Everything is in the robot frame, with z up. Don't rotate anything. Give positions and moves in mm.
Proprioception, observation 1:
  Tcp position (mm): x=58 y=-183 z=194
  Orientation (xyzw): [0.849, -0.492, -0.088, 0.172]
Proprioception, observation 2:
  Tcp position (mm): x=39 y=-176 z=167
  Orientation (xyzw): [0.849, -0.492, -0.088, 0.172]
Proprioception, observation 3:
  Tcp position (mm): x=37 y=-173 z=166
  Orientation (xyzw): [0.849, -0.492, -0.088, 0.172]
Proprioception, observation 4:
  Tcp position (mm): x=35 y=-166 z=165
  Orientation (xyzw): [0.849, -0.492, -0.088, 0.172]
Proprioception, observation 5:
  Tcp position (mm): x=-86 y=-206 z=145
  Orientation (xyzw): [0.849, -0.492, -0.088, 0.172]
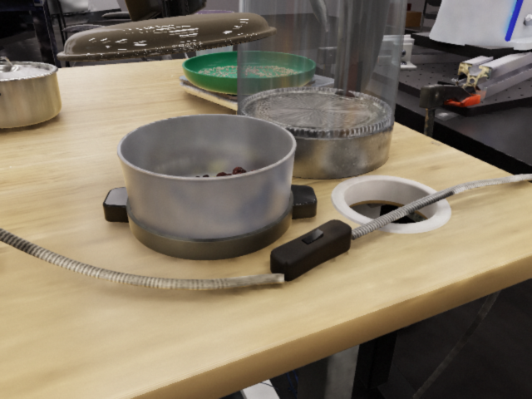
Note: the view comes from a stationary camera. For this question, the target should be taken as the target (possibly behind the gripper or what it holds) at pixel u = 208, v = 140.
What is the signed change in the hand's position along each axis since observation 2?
x=-125 y=-30 z=-22
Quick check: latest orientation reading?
[0.849, -0.492, -0.088, 0.172]
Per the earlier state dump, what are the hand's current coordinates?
x=-86 y=-206 z=145
